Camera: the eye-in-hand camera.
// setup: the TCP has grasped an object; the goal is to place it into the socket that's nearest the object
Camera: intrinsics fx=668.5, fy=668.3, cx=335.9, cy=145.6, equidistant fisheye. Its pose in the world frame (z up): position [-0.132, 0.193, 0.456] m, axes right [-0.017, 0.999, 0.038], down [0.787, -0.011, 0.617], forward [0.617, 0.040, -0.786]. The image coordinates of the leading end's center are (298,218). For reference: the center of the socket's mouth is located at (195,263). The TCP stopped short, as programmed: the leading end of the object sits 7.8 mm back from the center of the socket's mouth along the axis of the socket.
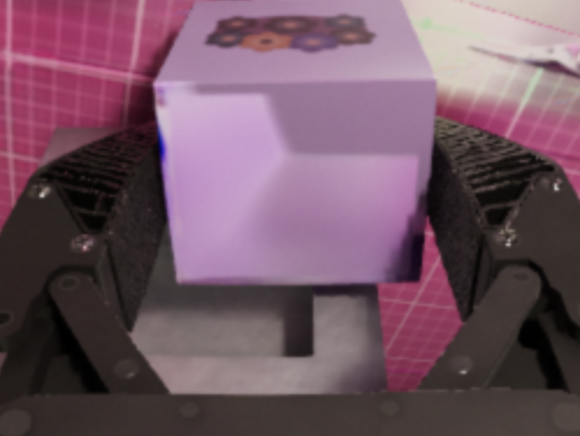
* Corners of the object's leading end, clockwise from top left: (204,167), (394,163), (420,283), (176,287)
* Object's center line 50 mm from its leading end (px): (294,69)
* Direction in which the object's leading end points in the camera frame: [-0.01, 0.87, 0.49]
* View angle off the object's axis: 54 degrees
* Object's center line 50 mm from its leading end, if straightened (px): (295,82)
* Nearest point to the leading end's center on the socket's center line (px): (192,246)
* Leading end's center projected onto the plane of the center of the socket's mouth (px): (299,236)
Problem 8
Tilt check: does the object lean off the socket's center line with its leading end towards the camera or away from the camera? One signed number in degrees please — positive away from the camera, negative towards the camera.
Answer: -9
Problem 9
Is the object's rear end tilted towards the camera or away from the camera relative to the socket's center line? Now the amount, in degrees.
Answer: Away, 9 degrees
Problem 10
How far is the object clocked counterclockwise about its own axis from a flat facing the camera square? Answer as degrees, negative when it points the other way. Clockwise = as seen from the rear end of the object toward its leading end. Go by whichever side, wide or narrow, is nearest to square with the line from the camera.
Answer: -1
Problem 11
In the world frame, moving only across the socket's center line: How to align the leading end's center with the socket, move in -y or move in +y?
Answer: -y
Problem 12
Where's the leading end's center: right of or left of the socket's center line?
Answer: Right
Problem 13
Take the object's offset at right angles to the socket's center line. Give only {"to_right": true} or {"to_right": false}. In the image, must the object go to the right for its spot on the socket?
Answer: {"to_right": false}
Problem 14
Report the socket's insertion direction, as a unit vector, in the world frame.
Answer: [1.00, 0.00, 0.00]
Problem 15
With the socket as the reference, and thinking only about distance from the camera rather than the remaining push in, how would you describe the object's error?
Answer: Further from the camera than the target
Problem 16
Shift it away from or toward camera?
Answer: Toward
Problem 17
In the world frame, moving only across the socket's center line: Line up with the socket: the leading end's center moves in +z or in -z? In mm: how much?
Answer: +z, 11.7 mm
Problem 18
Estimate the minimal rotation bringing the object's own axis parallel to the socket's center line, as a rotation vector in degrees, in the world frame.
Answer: [0, 9, 0]
